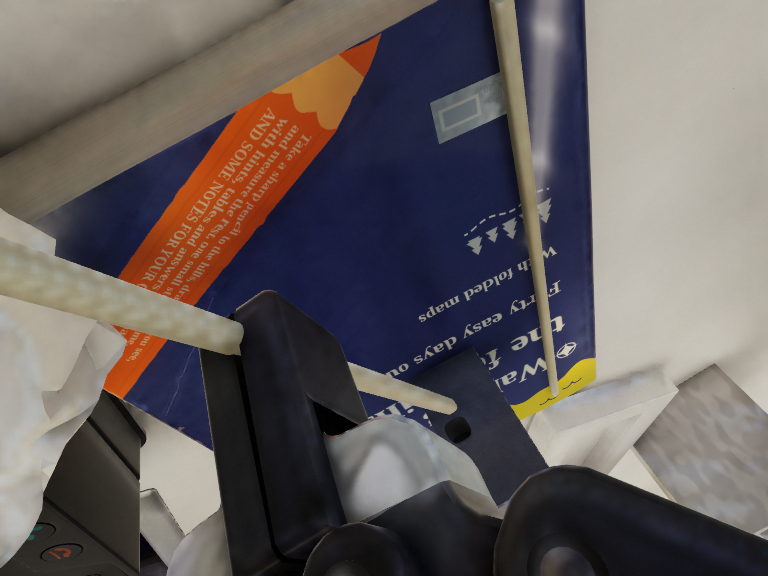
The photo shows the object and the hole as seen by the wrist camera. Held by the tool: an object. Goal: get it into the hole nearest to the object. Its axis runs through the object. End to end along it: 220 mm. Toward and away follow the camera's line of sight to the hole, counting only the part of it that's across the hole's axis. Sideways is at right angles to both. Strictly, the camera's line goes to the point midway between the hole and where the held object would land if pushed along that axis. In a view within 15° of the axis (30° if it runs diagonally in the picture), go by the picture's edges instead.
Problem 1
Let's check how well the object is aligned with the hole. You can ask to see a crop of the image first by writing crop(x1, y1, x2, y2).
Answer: crop(390, 360, 510, 480)
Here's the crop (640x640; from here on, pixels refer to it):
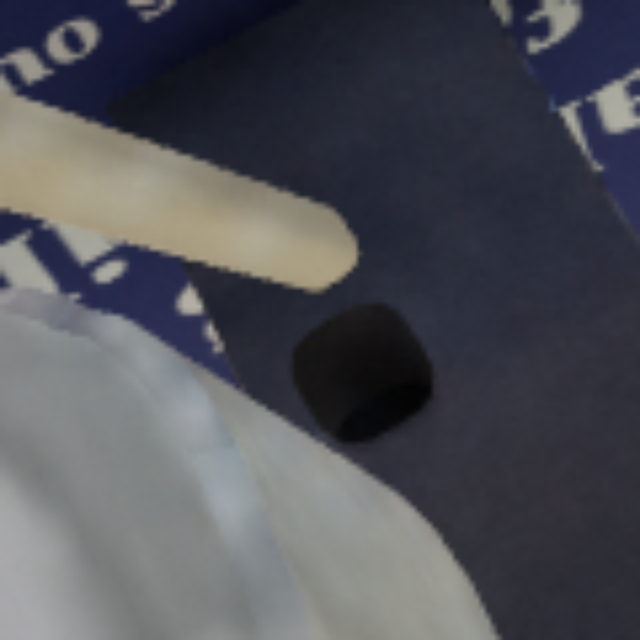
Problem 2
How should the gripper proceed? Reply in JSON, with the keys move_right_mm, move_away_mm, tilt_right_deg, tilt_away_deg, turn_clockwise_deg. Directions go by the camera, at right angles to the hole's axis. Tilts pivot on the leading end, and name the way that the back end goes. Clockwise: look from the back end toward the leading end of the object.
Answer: {"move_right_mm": -1.5, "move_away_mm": -0.6, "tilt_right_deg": 10, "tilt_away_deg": 16, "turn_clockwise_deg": 0}
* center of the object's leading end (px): (318, 248)
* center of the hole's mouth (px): (361, 372)
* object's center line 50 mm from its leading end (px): (96, 177)
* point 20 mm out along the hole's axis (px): (304, 266)
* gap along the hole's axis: 20.2 mm
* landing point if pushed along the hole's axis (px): (375, 356)
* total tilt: 19 degrees
